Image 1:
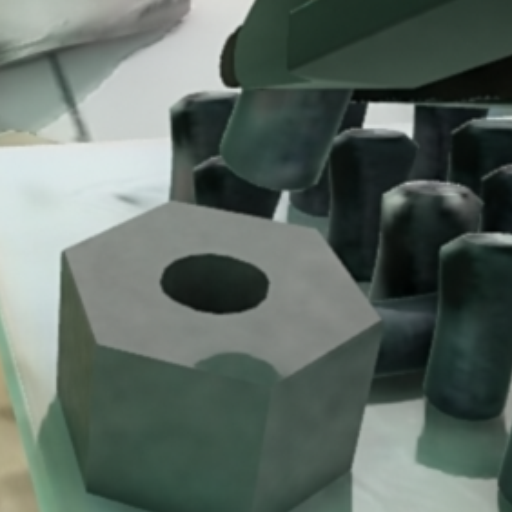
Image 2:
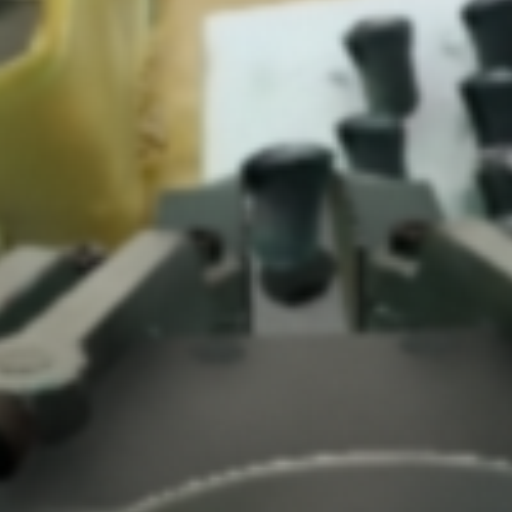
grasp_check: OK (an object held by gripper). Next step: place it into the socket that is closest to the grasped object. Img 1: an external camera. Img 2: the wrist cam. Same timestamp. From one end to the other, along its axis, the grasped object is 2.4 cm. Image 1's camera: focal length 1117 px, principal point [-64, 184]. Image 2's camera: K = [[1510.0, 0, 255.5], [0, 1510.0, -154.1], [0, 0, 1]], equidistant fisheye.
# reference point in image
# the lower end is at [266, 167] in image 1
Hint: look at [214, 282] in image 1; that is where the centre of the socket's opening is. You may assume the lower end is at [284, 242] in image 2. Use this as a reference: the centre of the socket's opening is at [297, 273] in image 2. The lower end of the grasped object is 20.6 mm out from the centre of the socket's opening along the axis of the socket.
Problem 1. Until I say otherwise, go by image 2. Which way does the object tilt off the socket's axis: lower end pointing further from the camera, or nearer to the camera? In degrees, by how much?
4 degrees further
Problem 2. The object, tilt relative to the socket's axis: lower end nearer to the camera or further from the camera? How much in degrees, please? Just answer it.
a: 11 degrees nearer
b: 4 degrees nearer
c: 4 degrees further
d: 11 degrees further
c
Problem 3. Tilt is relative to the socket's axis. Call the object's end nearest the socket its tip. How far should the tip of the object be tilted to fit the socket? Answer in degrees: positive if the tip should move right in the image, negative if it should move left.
+12°
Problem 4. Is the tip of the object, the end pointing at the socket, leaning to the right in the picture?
No
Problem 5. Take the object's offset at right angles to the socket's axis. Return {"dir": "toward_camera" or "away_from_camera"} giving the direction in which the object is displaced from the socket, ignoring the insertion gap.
{"dir": "toward_camera"}
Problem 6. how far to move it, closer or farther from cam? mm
farther, 6.9 mm
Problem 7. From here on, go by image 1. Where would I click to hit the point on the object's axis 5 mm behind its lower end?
[281, 129]
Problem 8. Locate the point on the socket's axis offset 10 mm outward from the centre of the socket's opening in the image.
[222, 216]
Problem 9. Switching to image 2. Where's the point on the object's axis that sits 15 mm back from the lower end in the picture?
[286, 190]
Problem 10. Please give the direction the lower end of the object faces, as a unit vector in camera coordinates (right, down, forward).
[0.00, 0.74, 0.68]
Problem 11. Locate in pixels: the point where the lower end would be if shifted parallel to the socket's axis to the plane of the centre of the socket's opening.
[309, 305]
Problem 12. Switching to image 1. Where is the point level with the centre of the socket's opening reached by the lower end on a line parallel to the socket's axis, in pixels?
[245, 313]
